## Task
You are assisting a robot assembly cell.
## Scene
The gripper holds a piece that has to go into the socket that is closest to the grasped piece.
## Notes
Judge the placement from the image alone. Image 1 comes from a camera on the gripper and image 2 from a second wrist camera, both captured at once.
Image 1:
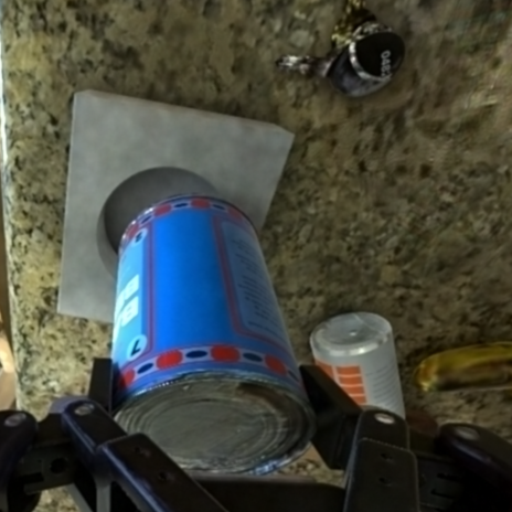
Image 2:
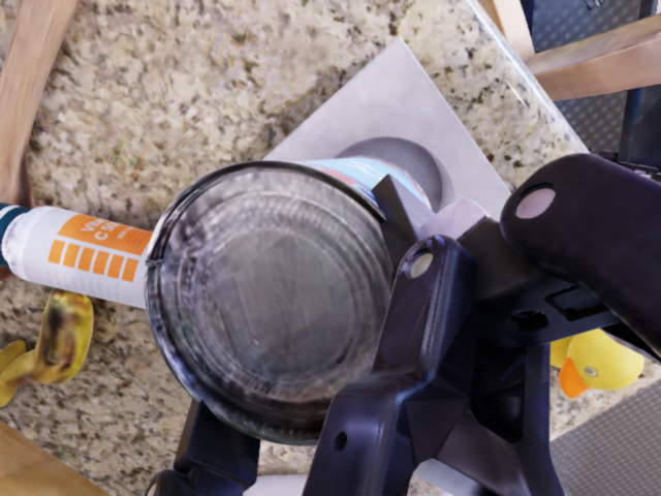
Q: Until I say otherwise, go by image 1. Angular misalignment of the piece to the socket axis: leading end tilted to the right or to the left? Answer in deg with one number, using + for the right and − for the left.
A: -1
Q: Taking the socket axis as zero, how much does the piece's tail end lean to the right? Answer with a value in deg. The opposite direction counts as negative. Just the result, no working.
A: 1
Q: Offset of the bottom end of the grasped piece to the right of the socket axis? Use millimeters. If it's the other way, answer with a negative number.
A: 13.0
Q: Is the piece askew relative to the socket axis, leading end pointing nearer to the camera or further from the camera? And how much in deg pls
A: nearer, 14°
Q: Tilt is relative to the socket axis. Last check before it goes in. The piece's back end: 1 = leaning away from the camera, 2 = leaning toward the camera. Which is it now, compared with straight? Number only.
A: 1
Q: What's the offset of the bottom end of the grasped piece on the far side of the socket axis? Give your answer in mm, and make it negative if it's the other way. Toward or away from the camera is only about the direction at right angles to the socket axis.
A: 6.5
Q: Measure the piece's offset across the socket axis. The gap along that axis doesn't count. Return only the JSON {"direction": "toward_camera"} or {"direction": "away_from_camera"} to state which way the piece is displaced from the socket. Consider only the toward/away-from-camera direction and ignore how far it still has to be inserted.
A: {"direction": "away_from_camera"}
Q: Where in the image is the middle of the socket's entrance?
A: (163, 238)
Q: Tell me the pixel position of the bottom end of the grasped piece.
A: (187, 258)
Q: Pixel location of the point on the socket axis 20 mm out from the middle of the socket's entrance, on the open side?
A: (162, 251)
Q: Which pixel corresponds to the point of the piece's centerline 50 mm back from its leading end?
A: (194, 322)
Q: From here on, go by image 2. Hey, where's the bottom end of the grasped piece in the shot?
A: (359, 231)
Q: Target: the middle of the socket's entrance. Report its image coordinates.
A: (383, 210)
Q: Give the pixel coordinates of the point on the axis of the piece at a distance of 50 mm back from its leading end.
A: (334, 254)
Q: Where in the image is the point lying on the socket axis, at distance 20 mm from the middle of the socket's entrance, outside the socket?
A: (385, 220)
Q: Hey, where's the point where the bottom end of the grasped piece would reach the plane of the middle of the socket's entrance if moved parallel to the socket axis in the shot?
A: (359, 222)
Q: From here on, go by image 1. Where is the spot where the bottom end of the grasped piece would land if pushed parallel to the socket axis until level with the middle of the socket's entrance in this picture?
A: (186, 248)
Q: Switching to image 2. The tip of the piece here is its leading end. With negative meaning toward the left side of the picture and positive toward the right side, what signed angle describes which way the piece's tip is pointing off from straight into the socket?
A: +11°
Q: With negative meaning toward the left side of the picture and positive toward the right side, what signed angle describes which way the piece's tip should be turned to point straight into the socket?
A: -11°
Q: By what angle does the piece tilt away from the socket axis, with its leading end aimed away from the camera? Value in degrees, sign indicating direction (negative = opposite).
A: 9
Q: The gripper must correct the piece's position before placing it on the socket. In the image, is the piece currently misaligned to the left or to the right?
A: To the left
